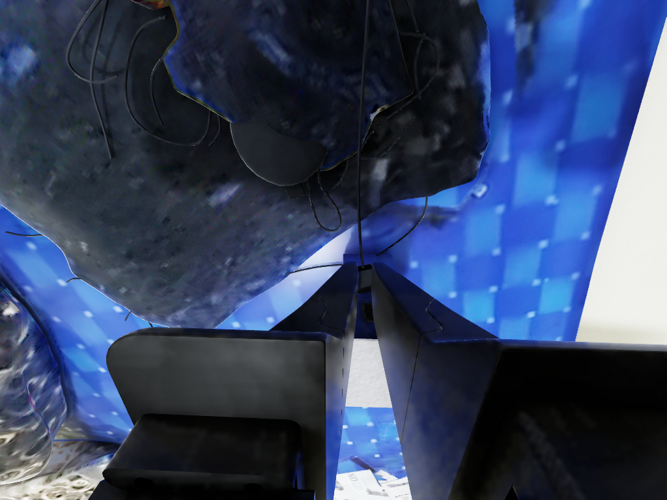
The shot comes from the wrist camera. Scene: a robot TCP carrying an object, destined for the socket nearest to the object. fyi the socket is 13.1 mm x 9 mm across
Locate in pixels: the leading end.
(363, 291)
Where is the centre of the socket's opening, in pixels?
(381, 312)
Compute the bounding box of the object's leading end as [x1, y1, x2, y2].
[353, 287, 373, 295]
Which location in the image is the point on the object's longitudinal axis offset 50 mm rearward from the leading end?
(372, 160)
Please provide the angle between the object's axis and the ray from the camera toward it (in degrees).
54 degrees
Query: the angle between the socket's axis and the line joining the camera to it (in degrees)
49 degrees
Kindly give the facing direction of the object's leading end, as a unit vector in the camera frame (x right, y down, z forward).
[-0.01, 0.88, 0.47]
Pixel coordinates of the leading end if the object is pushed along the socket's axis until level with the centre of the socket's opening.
(362, 301)
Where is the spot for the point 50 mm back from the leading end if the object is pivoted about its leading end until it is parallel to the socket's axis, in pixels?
(374, 160)
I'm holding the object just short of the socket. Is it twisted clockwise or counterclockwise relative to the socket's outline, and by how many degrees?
Counterclockwise, 21 degrees.
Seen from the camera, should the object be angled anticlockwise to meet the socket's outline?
No
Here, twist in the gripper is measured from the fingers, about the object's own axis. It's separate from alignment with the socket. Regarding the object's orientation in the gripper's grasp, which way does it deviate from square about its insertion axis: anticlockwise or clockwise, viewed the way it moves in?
Anticlockwise
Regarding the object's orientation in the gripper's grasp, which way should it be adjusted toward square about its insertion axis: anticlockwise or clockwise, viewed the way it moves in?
Clockwise
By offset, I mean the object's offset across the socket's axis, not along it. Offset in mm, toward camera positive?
-5.0 mm
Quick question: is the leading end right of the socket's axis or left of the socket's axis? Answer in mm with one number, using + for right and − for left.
-7.8
